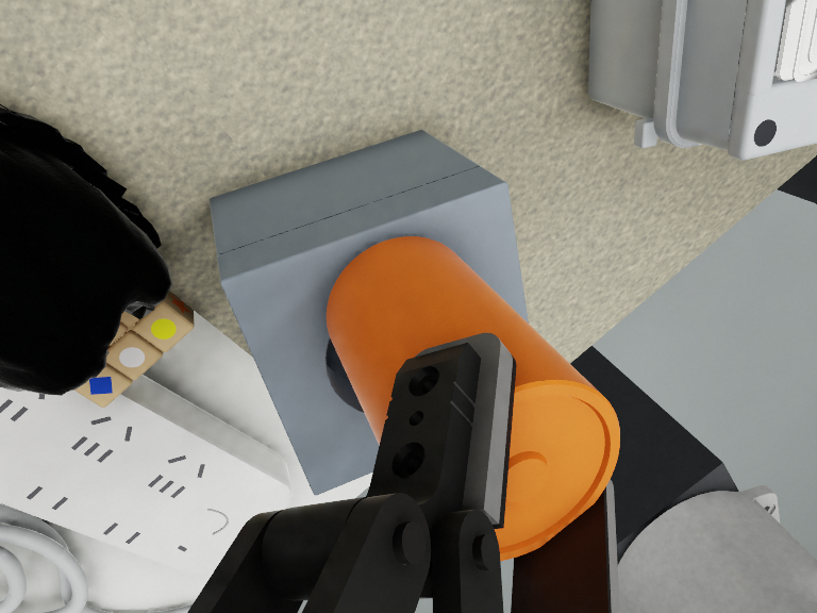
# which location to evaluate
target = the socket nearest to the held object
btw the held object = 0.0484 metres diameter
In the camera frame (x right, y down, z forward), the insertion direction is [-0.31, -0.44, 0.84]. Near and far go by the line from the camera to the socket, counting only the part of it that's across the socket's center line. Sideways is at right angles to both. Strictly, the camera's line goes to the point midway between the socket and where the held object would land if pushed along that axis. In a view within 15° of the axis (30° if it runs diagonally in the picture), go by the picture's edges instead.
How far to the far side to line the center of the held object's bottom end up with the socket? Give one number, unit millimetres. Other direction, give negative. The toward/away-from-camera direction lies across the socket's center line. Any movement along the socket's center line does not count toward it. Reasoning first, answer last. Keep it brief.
Leading end at (400, 307), socket at (403, 351)
Gap along the axis ≈ 2.5 mm
Pushed straight in, it lands at (398, 303)
Its miss has a component of 42.8 px to the near side
Scale that way ≈ 2.54 px/mm
Offset = 42.8 / 2.54 = 16.9 mm
Final answer: 16.9
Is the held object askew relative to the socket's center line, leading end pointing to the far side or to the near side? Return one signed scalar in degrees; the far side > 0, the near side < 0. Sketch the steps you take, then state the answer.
If it were straight, the held object would be seen about 32° from end-on
It's seen about 33° from end-on
Its rear end leans 33 - 32 = 1° to the far side, so its leading end points to the near side
Final answer: -1
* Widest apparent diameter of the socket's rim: 157 px
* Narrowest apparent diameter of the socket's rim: 127 px
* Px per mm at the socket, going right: 3.0
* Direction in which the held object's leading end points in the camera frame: [-0.33, -0.45, 0.83]
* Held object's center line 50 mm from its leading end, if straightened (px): (460, 396)
